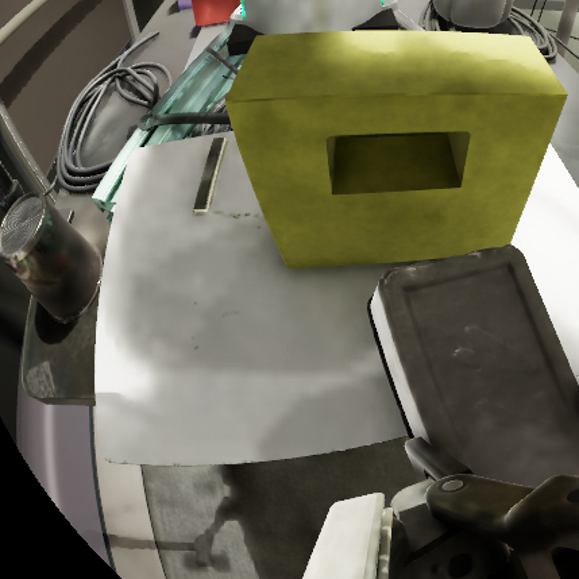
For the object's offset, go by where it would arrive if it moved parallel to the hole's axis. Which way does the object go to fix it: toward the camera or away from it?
Toward the camera, 13.9 mm.
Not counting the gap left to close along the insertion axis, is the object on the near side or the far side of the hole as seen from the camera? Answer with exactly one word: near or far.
far
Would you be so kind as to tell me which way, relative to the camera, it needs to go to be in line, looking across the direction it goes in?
Toward the camera
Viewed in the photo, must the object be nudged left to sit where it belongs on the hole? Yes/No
Yes
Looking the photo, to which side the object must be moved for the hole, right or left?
Left
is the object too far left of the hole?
no
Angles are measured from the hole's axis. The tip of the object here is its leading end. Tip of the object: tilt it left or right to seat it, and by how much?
Right by 8°
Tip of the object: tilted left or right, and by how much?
Left by 8°
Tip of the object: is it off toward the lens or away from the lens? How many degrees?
Toward the lens, 14°
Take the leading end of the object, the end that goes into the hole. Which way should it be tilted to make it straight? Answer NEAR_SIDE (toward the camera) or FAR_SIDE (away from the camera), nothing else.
FAR_SIDE
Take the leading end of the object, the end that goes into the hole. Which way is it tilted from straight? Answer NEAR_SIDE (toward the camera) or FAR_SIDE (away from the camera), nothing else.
NEAR_SIDE
